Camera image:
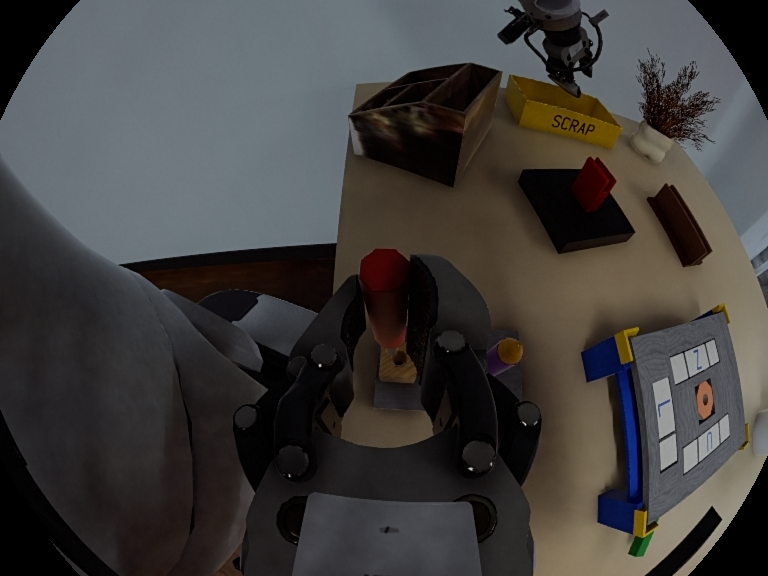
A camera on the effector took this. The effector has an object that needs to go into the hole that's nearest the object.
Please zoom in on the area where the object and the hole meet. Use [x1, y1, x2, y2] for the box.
[360, 300, 460, 400]
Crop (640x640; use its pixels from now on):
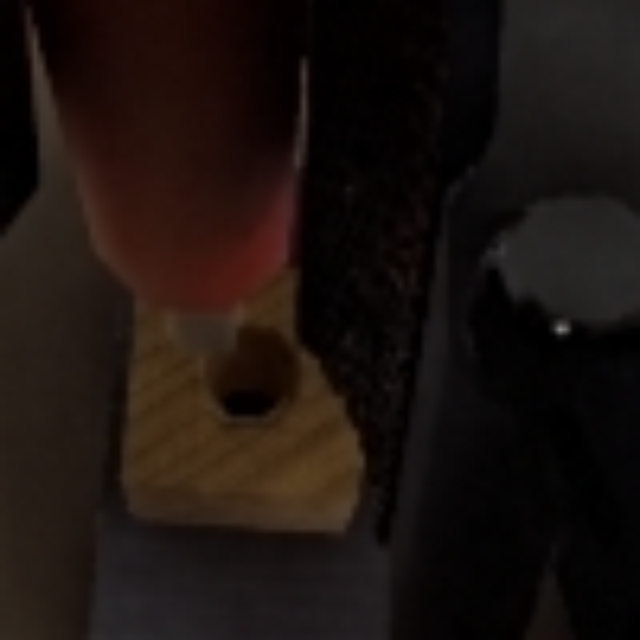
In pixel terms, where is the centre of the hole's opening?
[247, 376]
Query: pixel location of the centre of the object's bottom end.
[203, 322]
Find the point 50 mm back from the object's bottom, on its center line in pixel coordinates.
[191, 189]
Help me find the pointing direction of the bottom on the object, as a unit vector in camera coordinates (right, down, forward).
[0.05, 0.44, 0.90]
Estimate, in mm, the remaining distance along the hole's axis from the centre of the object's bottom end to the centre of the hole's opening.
Can't tell exactly when looking along the axis: about 10 to 35 mm. A look from the side would help.
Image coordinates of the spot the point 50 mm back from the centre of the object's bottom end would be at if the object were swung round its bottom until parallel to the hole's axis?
[193, 189]
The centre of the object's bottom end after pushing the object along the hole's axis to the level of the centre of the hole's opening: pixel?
[206, 365]
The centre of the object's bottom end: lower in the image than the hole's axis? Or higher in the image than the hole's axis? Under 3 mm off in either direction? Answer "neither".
neither
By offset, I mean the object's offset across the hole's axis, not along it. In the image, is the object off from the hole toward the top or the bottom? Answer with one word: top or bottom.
top
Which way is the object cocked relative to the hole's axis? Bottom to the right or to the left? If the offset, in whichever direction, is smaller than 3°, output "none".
none
